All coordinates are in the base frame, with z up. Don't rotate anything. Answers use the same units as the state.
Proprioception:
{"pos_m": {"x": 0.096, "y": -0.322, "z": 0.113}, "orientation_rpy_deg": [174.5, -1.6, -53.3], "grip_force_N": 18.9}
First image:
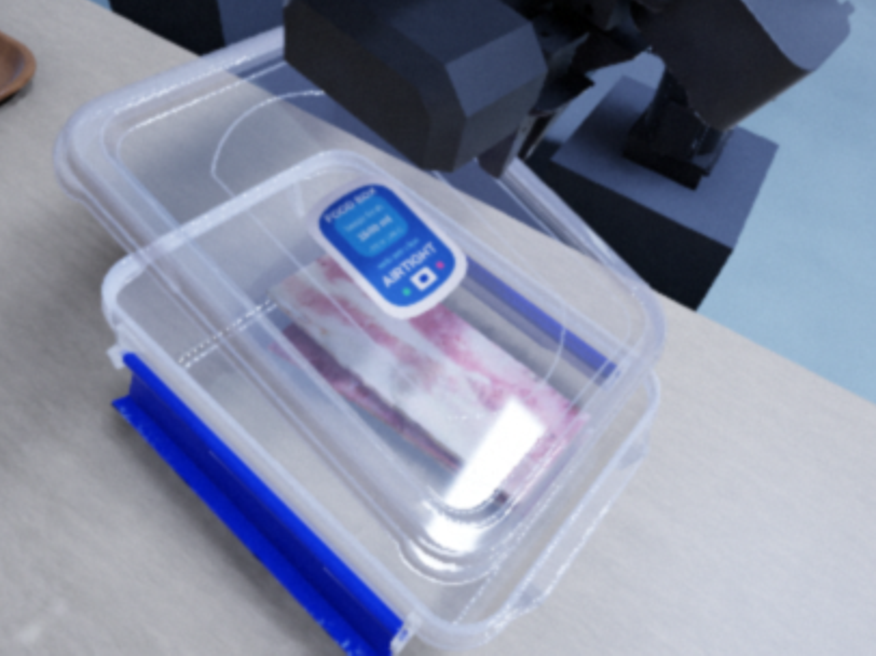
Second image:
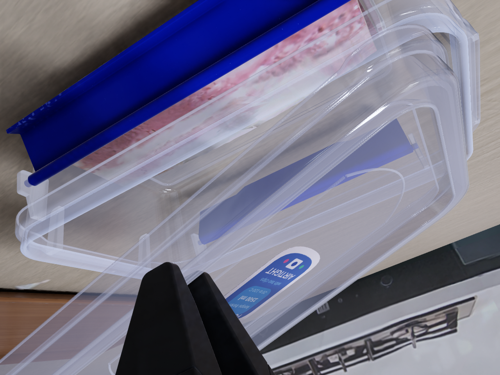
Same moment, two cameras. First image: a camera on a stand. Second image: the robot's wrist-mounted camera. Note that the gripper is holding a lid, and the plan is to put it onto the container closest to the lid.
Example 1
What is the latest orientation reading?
[174.5, -1.6, -53.3]
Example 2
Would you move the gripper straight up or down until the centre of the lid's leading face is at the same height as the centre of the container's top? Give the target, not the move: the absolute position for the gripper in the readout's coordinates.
{"x": 0.096, "y": -0.322, "z": 0.083}
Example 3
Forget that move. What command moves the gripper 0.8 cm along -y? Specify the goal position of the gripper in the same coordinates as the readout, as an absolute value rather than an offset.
{"x": 0.096, "y": -0.330, "z": 0.113}
